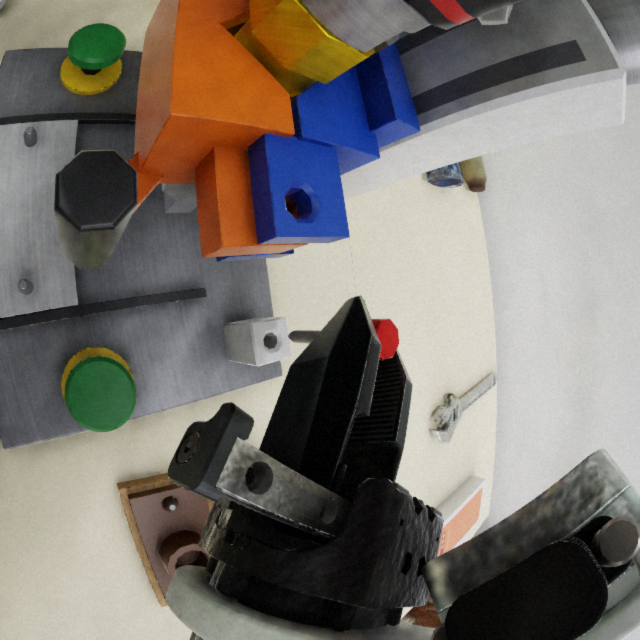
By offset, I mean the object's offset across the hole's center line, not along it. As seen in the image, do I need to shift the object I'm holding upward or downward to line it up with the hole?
downward
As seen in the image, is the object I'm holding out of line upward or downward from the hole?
upward
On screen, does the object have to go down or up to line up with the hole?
Down
